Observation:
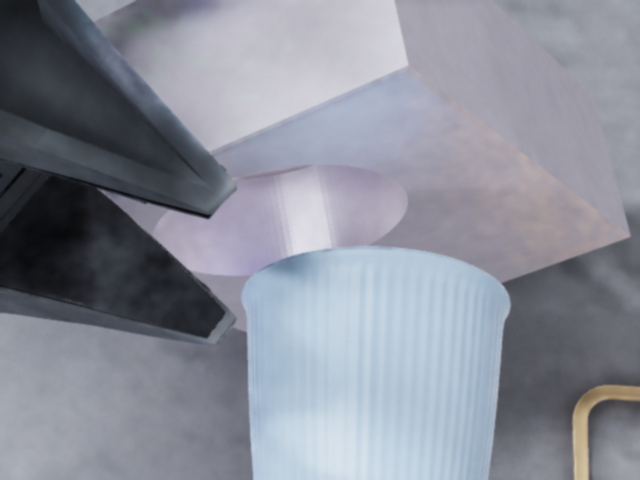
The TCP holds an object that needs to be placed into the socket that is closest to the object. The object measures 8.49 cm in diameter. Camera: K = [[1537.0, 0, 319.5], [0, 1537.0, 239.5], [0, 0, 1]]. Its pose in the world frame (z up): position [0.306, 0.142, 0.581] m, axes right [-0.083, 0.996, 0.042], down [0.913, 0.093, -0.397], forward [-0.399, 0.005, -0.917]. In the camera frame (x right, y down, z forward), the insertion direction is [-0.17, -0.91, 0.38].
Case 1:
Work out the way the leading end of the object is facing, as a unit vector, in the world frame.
[-1.00, -0.04, -0.02]
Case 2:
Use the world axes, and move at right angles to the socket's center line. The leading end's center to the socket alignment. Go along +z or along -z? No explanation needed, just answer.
-z
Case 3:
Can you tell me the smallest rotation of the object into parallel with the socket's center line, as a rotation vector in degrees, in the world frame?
[0, 1, 12]
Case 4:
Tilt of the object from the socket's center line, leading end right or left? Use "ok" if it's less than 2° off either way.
right
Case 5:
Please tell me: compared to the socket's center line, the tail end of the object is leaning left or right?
left
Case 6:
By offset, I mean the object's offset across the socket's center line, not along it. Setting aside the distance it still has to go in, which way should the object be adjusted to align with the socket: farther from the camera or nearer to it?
Farther
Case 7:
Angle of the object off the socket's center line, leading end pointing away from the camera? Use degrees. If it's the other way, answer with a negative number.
3
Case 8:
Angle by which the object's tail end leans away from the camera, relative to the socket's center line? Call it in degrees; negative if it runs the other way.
-3
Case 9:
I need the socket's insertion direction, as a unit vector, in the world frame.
[-0.97, -0.25, 0.00]
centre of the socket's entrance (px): (280, 224)
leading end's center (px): (375, 301)
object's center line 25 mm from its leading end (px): (373, 375)
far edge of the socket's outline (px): (292, 270)
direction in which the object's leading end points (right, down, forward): [0.04, -0.91, 0.42]
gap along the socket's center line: 36 mm
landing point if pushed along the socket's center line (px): (355, 198)
